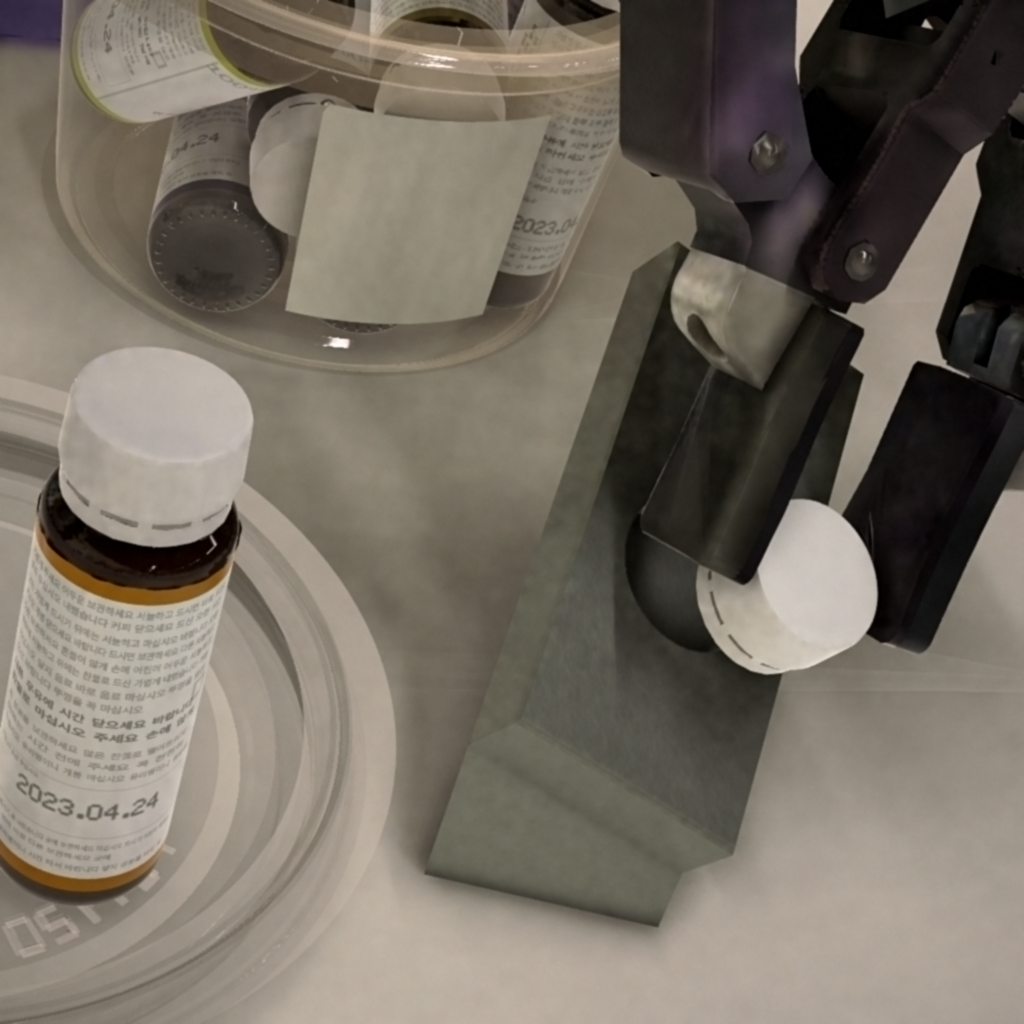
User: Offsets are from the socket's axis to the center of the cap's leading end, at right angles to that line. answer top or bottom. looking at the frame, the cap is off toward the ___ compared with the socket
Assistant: bottom
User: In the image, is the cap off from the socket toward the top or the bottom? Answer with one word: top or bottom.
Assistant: bottom
